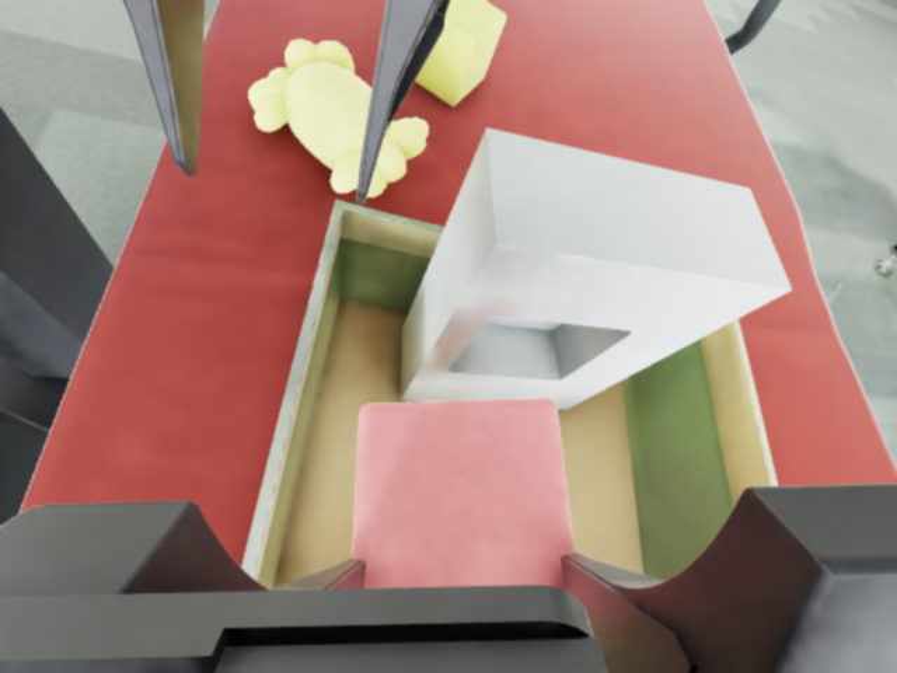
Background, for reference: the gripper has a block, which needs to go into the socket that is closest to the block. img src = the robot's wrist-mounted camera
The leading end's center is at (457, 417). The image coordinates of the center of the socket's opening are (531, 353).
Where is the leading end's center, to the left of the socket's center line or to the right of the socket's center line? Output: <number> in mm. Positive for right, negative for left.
-32.3
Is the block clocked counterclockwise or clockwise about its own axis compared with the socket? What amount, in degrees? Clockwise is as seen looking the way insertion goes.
Counterclockwise, 17°
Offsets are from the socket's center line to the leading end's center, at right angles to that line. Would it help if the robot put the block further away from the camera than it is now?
Yes
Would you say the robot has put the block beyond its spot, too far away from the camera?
No
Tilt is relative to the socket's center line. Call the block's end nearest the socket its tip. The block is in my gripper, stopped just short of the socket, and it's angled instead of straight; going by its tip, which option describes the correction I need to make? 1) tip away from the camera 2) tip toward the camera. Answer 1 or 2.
1
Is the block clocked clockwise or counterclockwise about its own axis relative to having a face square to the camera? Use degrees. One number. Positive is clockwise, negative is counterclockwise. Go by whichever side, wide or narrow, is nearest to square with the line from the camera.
1
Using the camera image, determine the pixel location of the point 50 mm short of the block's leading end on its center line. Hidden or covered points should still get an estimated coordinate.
(462, 568)
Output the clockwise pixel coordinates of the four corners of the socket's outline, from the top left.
(490, 315), (635, 331), (560, 380), (446, 372)
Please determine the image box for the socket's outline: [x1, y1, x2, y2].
[446, 315, 635, 380]
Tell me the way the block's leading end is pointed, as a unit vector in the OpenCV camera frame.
[-0.03, -0.93, 0.37]
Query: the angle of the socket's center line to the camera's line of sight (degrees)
68°
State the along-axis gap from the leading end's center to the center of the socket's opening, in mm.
34.5 mm
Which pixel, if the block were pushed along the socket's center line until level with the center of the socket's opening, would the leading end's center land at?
(454, 334)
